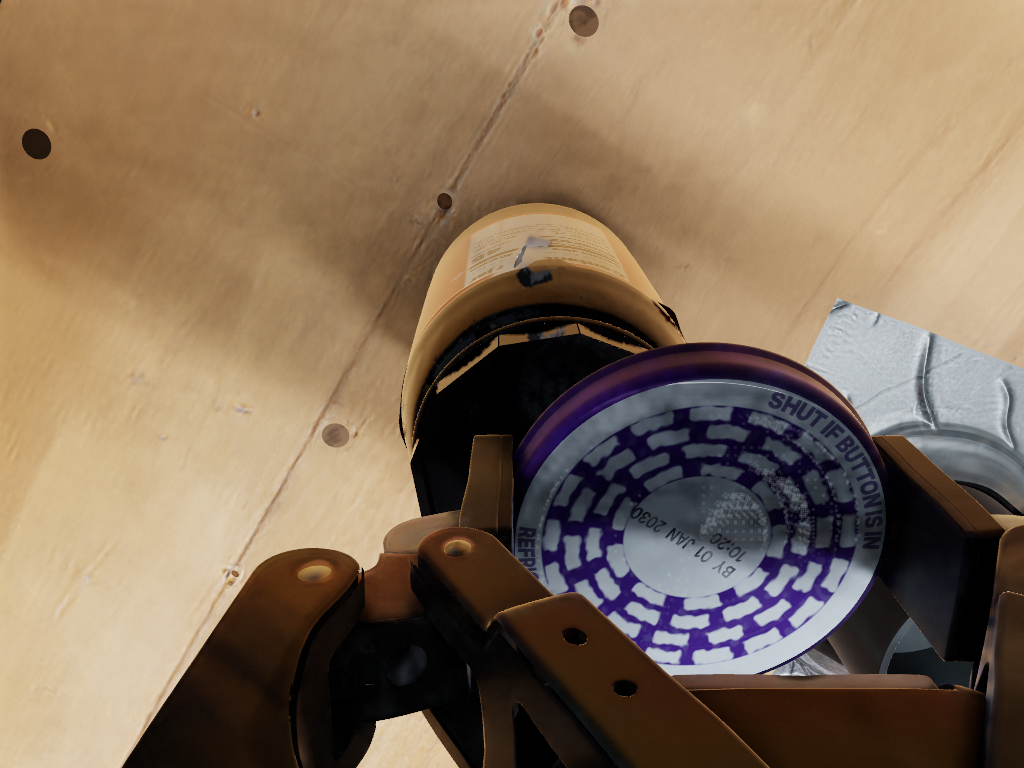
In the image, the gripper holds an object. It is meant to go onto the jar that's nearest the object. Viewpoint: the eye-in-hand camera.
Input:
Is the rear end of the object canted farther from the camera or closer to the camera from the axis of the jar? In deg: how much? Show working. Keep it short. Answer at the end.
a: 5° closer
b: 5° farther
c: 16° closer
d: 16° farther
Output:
If it were straight, the object would be seen about 30° from end-on
It's seen about 35° from end-on
Its rear end leans 35 - 30 = 5° farther from the camera, so its leading end points closer to the camera
Answer: b
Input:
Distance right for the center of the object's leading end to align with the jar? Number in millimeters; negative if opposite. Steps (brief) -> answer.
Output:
Leading end at (689, 514), jar at (559, 476)
Gap along the axis ≈ 23.3 mm
Pushed straight on, it lands at (665, 459)
Its miss has a component of 106.8 px right
Scale that way ≈ 4.98 px/mm
Offset = 106.8 / 4.98 = 21.4 mm
Answer: -21.4
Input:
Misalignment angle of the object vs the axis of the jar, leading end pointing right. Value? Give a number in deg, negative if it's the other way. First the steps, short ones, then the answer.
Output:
Leading end at (689, 514)
10 mm back along its center line: (699, 548)
If it were straight, that would be at (701, 543)
The difference has a component of 2.3 px left
At about 6.04 px/mm, that's 2.3 / 6.04 = 0.4 mm
Its rear end leans asin(0.4 / 10) = 2° that way, so its leading end points right
Answer: 2
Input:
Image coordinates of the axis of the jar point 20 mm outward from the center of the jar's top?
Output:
(567, 524)
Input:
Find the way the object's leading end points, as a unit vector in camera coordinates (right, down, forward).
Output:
[-0.01, -0.43, 0.90]
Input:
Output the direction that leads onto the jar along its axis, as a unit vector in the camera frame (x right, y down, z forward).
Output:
[-0.02, -0.34, 0.94]
